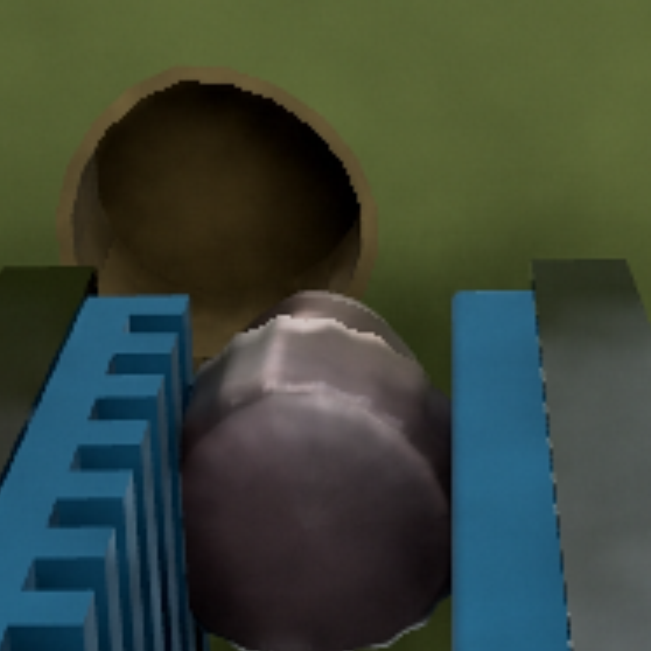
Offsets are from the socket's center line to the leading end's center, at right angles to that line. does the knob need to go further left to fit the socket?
yes
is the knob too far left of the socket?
no
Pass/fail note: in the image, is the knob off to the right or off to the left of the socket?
Off to the right
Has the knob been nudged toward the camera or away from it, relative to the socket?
Away from it
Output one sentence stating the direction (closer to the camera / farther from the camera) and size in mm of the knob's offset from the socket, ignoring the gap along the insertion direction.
The knob is 3.0 mm farther from the camera.
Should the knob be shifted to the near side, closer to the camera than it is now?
Yes
